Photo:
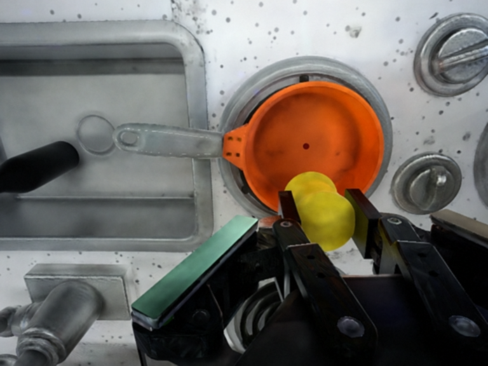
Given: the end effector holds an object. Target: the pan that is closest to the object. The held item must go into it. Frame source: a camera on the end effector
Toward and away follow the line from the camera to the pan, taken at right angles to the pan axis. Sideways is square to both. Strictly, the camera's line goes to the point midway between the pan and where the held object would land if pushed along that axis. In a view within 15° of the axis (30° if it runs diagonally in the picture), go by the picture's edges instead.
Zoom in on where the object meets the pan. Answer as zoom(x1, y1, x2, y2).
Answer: zoom(188, 0, 488, 300)
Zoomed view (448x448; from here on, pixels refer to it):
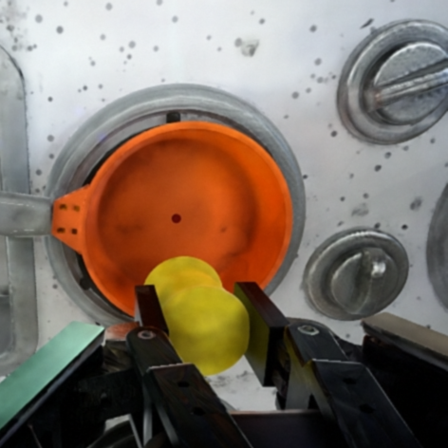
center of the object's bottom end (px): [182, 295]
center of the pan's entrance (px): [184, 232]
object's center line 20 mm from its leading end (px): [191, 311]
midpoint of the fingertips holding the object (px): [192, 305]
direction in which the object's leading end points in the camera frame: [0.04, -0.27, 0.96]
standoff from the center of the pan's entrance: 6.4 mm
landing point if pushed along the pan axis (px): [179, 289]

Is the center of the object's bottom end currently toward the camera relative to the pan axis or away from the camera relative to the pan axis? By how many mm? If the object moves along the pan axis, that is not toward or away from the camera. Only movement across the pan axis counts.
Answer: away, 22.4 mm

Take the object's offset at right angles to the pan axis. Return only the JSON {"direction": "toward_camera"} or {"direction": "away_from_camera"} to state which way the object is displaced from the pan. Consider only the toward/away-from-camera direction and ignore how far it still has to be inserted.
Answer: {"direction": "away_from_camera"}

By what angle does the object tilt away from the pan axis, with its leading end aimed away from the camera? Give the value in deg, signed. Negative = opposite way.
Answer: +4.5

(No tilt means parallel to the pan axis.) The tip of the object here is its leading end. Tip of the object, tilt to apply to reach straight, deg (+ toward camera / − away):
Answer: 4.5°

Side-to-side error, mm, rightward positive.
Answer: -13.7 mm

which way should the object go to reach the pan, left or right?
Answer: right
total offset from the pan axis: 26.3 mm
